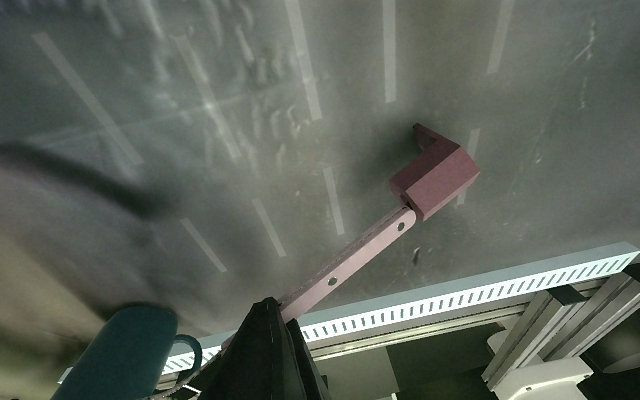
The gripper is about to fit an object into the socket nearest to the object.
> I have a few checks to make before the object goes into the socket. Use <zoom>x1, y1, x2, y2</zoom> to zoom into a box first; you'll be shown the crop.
<zoom>340, 160, 440, 260</zoom>
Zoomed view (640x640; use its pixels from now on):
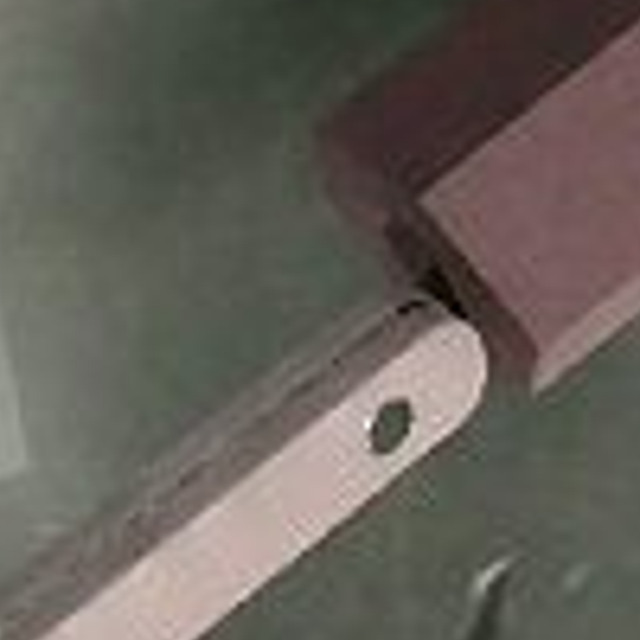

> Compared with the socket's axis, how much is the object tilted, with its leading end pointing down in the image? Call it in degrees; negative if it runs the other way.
0

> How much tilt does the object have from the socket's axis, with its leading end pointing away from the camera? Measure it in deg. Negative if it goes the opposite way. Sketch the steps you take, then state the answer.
If it were straight, the object would be seen about 78° from end-on
It's seen about 63° from end-on
Its tail end leans 78 - 63 = 15° towards the camera, so its leading end points away from the camera
Final answer: 15

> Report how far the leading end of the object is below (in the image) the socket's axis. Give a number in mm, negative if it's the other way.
6.2

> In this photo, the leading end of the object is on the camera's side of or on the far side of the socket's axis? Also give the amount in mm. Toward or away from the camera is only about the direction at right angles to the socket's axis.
Can't tell exactly from this view: somewhere between 16.0 mm to the camera's side and 5.0 mm to the camera's side. I'd look again from closer, or from another side.
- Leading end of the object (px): x=452, y=329
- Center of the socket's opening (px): x=419, y=263
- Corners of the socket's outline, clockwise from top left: x=364, y=199, x=423, y=239, x=474, y=327, x=415, y=285
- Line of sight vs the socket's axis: 77°
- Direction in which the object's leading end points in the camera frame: [0.80, -0.57, 0.17]
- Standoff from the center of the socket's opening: 3.5 mm
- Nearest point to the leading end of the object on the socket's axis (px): x=389, y=287
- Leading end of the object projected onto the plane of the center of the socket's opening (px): x=484, y=304
